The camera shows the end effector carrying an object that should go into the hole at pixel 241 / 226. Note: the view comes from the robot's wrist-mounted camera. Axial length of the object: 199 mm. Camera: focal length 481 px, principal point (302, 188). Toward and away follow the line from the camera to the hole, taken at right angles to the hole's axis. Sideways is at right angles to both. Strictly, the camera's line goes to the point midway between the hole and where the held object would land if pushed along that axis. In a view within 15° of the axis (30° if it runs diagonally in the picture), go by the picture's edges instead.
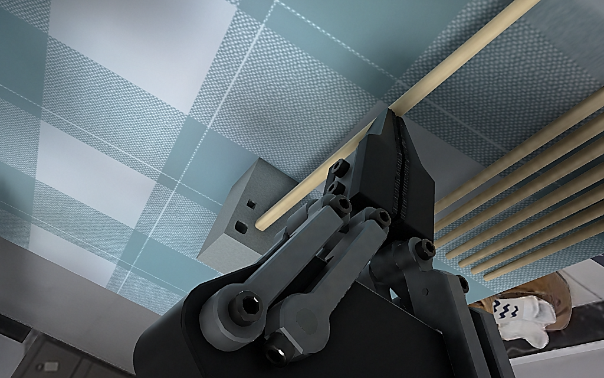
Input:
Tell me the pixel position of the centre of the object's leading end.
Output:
(259, 225)

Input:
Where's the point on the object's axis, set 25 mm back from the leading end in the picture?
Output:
(287, 202)

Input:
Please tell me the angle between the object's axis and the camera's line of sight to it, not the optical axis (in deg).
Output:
42°

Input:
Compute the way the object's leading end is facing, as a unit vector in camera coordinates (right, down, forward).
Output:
[-0.57, 0.48, 0.66]

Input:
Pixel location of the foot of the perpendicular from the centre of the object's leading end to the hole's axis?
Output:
(242, 225)

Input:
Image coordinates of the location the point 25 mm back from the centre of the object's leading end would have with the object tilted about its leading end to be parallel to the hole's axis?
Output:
(284, 205)

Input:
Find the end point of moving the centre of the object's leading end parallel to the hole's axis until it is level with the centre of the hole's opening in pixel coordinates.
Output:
(258, 226)

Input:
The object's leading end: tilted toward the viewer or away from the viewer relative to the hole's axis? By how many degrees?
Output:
toward, 6°

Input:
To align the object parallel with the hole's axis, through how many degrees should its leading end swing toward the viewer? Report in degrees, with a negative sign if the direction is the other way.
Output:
-6

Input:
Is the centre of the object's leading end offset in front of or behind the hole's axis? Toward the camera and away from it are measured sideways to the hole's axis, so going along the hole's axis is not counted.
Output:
behind

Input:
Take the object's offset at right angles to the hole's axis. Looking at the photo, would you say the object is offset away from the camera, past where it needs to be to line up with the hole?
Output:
Yes

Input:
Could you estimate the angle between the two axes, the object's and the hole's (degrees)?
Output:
6°
